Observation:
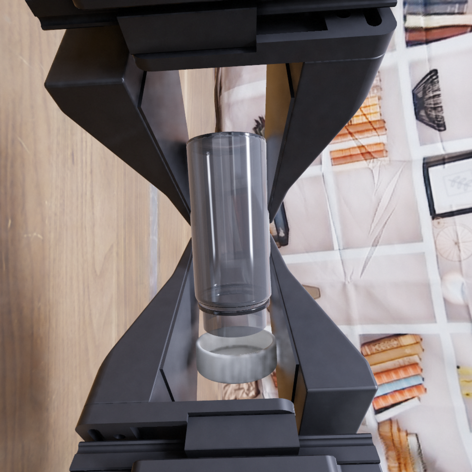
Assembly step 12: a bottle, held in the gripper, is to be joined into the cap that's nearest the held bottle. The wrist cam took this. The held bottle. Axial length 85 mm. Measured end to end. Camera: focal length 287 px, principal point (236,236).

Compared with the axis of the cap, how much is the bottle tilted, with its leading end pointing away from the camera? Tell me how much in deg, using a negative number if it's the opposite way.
3
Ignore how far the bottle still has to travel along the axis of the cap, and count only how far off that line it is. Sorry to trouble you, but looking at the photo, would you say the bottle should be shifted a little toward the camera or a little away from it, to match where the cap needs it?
toward
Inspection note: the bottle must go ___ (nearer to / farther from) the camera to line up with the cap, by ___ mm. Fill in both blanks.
Nearer to, 9.7 mm
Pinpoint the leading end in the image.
(235,323)
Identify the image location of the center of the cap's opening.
(235,338)
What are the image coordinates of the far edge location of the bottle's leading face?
(234,313)
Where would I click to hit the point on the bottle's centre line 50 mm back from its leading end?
(229,219)
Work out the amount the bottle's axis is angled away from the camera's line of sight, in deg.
69 degrees
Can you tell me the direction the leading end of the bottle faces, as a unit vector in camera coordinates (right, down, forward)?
[0.05, 1.00, 0.08]
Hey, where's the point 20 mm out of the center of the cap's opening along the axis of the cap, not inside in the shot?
(233,294)
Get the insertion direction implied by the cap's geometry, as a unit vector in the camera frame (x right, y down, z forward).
[0.04, 1.00, 0.02]
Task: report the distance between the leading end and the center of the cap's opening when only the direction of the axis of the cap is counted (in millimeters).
3.6 mm
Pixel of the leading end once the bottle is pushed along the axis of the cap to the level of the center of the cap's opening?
(235,331)
